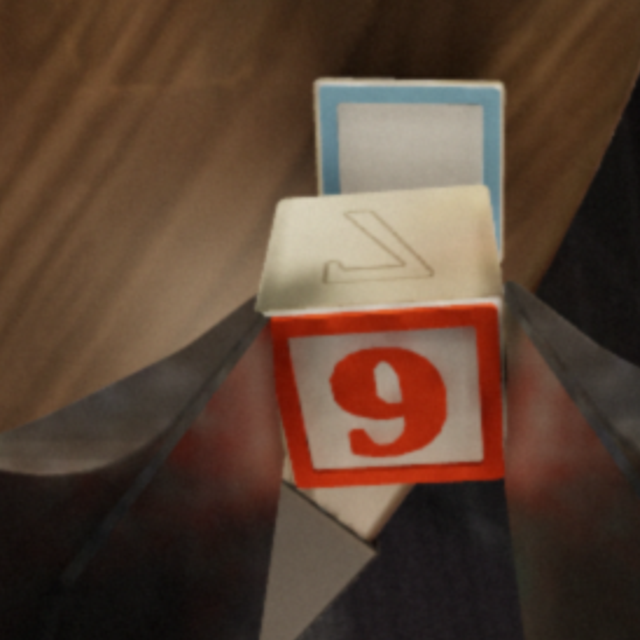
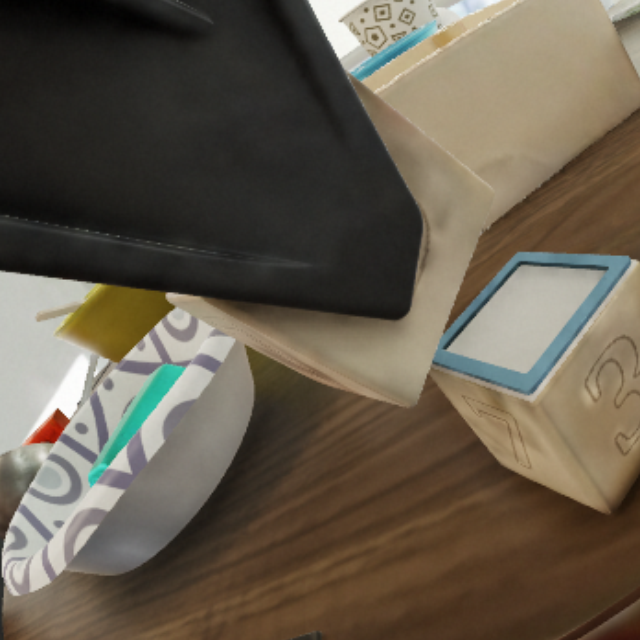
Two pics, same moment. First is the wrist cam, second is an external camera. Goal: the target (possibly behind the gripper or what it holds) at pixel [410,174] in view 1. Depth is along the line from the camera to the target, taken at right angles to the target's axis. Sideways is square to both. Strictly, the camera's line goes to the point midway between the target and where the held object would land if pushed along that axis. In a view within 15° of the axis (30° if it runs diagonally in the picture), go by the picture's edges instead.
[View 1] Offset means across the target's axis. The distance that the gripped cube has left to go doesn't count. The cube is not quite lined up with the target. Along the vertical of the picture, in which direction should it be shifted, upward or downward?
Upward

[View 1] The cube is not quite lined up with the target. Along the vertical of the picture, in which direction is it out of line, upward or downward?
Downward

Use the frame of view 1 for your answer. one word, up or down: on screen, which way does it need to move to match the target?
up

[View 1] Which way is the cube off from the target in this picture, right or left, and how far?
Left, 2.9 mm

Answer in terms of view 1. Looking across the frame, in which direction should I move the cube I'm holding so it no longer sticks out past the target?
To the right.

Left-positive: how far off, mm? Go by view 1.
2.9 mm

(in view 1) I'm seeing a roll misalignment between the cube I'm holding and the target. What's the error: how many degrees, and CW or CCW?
5° CCW

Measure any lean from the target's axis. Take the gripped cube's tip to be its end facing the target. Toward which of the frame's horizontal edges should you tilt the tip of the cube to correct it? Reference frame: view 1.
Toward the bottom edge

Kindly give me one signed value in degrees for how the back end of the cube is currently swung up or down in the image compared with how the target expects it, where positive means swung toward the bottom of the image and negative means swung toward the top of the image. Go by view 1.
+21°
